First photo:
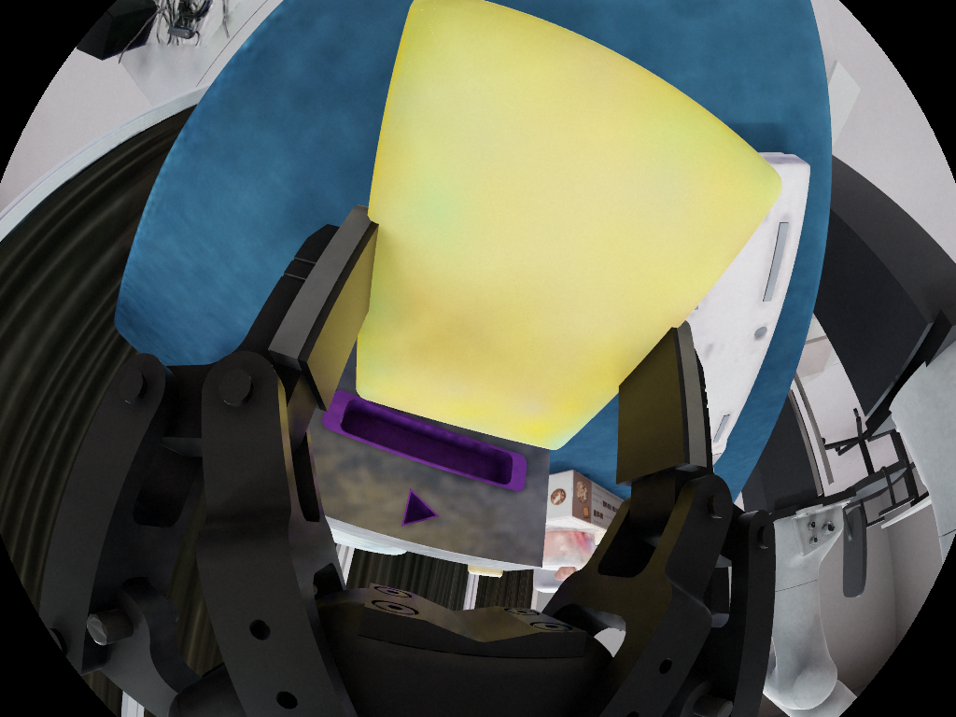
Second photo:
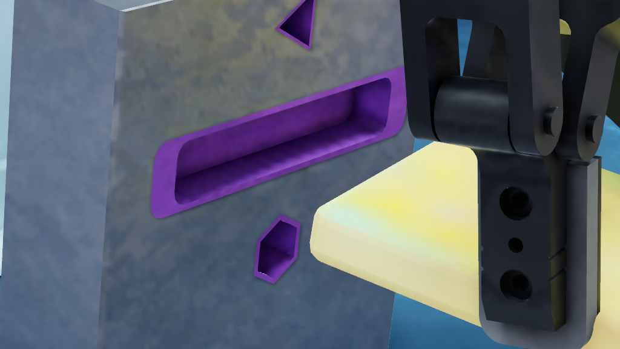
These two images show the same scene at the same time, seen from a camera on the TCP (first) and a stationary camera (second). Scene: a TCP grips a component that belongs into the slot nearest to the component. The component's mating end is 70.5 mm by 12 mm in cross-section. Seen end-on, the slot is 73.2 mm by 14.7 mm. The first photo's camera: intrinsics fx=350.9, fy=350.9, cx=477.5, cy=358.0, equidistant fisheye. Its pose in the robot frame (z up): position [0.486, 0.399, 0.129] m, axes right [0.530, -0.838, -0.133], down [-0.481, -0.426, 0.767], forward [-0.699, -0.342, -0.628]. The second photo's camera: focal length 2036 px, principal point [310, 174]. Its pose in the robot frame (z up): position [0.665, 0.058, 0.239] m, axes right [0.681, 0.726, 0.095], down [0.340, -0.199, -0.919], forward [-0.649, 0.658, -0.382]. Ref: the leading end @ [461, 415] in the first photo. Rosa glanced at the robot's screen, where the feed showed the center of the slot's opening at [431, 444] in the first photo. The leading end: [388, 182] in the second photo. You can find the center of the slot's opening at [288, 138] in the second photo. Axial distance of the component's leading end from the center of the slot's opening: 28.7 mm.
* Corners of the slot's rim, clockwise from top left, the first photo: [350, 396], [513, 454], [510, 486], [337, 429]
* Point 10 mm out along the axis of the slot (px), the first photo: [440, 436]
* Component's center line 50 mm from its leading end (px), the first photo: [518, 302]
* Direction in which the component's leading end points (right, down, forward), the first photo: [-0.29, 0.62, 0.73]
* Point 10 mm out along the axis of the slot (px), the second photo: [323, 151]
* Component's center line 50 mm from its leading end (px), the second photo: [599, 263]
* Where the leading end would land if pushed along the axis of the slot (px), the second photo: [286, 141]
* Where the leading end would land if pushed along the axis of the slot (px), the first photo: [433, 443]
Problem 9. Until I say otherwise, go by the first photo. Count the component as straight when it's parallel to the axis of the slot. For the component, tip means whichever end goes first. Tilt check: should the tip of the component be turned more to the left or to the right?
left
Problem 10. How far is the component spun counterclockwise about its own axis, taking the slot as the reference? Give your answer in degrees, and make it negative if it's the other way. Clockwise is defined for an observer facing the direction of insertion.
0
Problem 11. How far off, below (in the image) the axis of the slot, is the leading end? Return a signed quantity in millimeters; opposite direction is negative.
-1
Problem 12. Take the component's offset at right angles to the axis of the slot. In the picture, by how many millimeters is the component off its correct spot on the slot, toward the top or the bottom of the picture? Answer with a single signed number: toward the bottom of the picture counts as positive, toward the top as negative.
-1 mm
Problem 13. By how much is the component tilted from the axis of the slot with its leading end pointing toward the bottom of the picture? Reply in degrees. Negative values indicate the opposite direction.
5
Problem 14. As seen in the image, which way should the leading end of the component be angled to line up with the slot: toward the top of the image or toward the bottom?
top
